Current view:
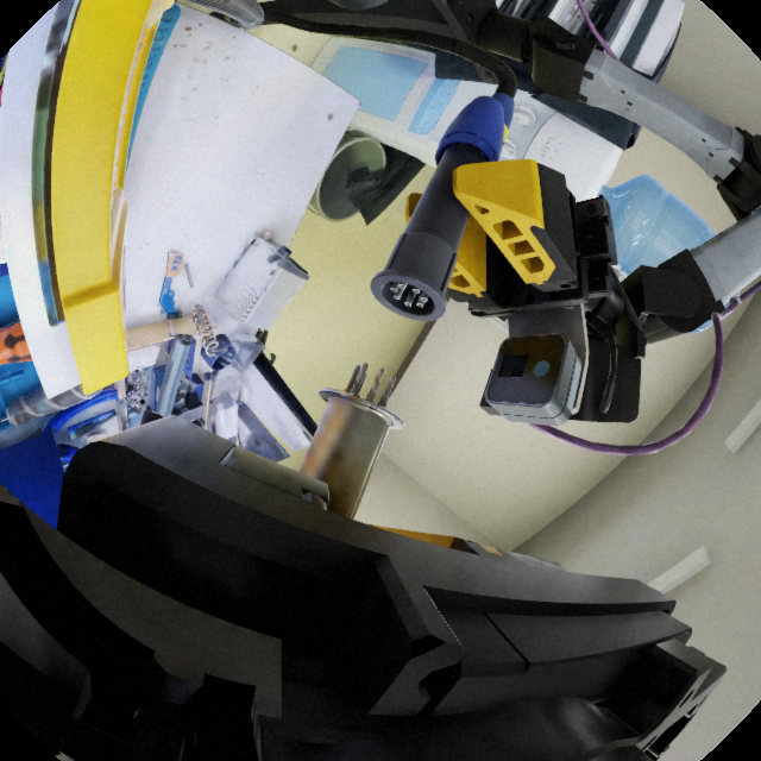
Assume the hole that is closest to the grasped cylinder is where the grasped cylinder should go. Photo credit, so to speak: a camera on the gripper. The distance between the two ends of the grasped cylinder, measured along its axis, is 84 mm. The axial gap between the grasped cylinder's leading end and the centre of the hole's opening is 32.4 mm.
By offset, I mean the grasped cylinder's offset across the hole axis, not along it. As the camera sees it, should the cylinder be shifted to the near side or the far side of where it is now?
the far side
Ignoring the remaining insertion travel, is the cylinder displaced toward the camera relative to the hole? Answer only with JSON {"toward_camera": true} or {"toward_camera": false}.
{"toward_camera": true}
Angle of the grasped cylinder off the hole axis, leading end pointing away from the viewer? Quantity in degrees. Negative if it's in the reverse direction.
2
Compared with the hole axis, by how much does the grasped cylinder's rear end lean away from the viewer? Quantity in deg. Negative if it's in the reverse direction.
-2
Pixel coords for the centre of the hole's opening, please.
(407, 299)
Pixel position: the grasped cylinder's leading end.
(376, 372)
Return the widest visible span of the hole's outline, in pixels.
57
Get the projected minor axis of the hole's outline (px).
27
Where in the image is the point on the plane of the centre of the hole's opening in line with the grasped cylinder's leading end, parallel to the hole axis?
(410, 291)
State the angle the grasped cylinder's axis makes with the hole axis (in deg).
2
